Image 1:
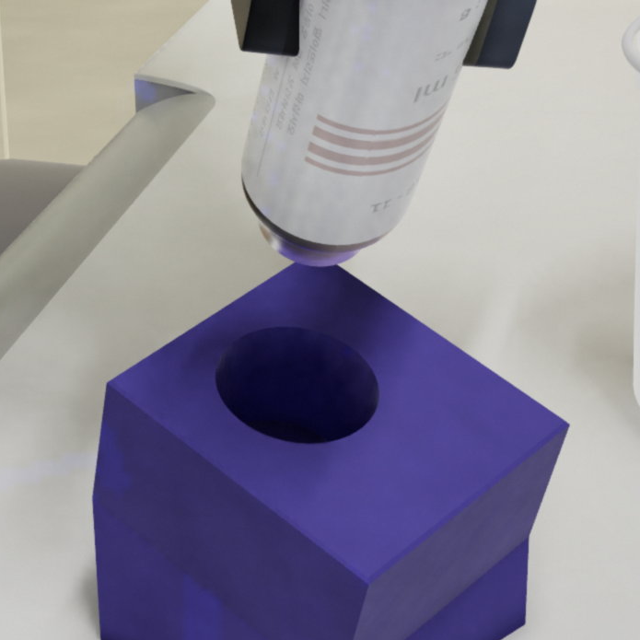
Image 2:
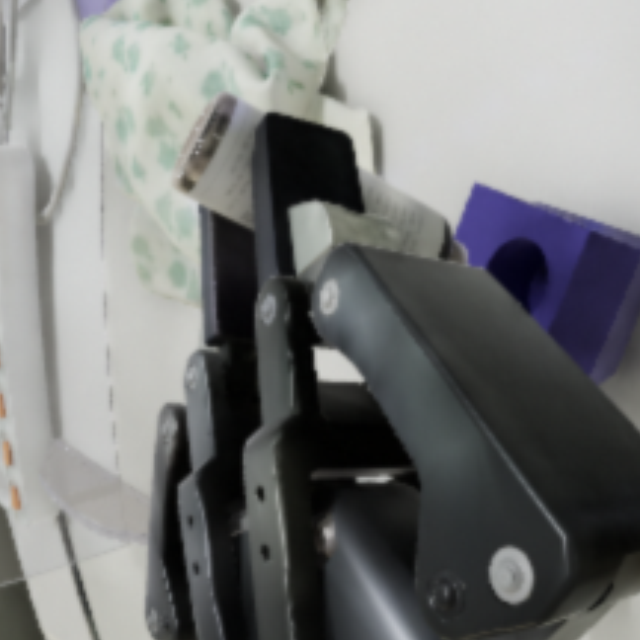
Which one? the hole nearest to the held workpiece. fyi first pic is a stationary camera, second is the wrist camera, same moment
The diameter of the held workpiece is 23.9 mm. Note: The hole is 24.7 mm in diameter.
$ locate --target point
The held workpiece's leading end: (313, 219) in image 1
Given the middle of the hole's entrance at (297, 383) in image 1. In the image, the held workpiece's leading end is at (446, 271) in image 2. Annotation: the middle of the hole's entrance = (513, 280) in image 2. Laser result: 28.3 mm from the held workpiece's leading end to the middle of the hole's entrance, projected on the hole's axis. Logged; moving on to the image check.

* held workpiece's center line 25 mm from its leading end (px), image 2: (365, 228)
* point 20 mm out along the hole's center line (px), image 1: (319, 283)
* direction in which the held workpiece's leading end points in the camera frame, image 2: [0.79, 0.42, 0.44]

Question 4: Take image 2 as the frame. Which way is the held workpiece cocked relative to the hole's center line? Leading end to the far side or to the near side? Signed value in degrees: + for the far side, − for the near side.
-8

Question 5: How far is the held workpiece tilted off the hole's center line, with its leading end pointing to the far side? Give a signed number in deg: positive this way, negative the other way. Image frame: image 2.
-8
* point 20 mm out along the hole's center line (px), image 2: (462, 266)
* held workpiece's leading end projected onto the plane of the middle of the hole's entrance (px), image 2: (521, 291)

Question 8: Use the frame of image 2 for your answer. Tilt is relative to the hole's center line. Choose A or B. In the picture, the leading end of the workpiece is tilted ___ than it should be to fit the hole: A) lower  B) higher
A

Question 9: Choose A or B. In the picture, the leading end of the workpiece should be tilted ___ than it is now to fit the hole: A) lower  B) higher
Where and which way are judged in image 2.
B
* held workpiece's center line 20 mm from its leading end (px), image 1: (341, 130)

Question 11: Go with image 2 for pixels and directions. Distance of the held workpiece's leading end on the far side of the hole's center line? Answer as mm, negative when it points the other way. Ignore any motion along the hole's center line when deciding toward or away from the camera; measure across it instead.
-3.9

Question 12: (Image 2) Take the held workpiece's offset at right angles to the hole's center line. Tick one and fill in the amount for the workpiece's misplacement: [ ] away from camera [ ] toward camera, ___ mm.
Toward camera, 3.9 mm
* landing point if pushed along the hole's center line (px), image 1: (283, 363)
